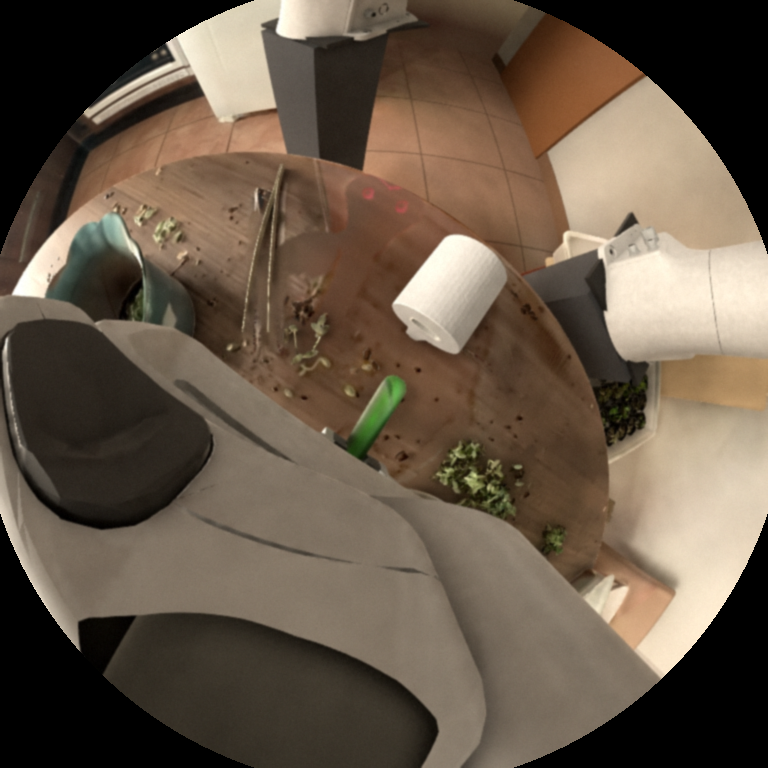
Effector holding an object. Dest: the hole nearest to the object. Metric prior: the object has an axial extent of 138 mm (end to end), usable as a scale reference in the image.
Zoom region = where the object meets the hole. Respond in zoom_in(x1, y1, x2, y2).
zoom_in(290, 260, 510, 480)
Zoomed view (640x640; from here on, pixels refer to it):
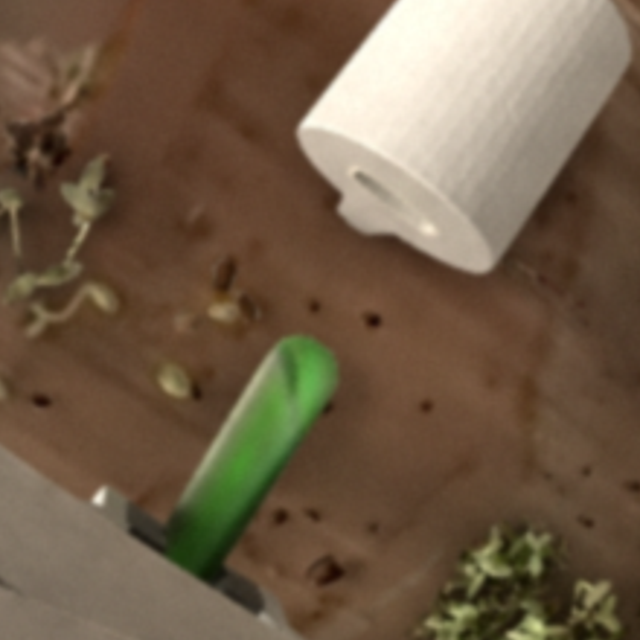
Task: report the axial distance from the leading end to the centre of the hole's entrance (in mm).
33.9
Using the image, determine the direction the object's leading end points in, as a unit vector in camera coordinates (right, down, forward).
[0.54, -0.83, 0.15]
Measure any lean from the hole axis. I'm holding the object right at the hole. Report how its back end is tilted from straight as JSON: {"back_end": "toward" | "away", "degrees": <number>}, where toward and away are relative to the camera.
{"back_end": "toward", "degrees": 9}
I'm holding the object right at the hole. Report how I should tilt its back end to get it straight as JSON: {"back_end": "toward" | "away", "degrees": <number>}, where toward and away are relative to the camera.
{"back_end": "away", "degrees": 9}
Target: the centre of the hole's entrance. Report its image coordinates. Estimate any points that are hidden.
[393, 201]
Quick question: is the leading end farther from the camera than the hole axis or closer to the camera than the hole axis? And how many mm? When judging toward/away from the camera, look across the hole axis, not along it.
Unclear from this view: somewhere between 8.0 mm closer and 3.0 mm farther. I'd look again from closer, or from another side.
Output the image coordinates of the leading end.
[319, 344]
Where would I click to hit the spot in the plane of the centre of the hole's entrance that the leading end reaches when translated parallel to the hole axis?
[413, 214]
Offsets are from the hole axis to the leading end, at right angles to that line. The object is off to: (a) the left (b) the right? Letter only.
b
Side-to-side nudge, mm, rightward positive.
-5.0 mm
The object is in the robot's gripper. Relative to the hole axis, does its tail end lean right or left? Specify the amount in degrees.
3° right
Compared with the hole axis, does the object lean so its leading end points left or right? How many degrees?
3° left
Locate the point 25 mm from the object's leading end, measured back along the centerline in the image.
[252, 447]
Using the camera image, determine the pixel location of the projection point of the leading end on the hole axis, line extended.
[299, 330]
